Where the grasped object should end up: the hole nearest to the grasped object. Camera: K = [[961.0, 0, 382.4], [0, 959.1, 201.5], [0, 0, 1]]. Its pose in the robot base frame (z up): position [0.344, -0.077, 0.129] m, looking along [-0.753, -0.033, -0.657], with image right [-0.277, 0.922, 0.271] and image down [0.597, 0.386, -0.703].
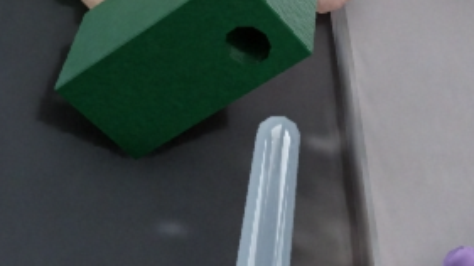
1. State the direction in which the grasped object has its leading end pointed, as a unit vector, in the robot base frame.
[-0.95, -0.27, -0.16]
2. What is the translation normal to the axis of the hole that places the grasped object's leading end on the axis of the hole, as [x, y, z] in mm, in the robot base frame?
[2.1, -6.9, 0.8]
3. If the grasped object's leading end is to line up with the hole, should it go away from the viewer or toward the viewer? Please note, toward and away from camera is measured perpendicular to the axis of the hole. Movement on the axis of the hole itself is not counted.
Toward
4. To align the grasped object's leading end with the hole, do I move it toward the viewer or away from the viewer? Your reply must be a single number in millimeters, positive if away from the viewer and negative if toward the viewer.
-1.4
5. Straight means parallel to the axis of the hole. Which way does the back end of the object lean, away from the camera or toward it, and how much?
Toward the camera, 9.1 degrees.
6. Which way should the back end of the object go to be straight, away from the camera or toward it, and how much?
Away from the camera, 9.1 degrees.
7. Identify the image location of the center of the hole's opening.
(247, 45)
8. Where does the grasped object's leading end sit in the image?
(279, 127)
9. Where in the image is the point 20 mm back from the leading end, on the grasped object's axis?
(271, 196)
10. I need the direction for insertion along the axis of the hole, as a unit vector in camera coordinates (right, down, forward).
[0.00, -0.68, 0.73]
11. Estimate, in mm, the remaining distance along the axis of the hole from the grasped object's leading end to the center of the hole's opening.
19.4 mm
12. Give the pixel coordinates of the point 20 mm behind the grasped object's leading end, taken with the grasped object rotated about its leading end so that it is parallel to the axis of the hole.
(268, 213)
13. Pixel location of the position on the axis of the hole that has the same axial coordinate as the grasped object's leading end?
(235, 114)
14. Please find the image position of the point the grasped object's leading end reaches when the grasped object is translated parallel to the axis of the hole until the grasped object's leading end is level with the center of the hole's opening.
(287, 58)
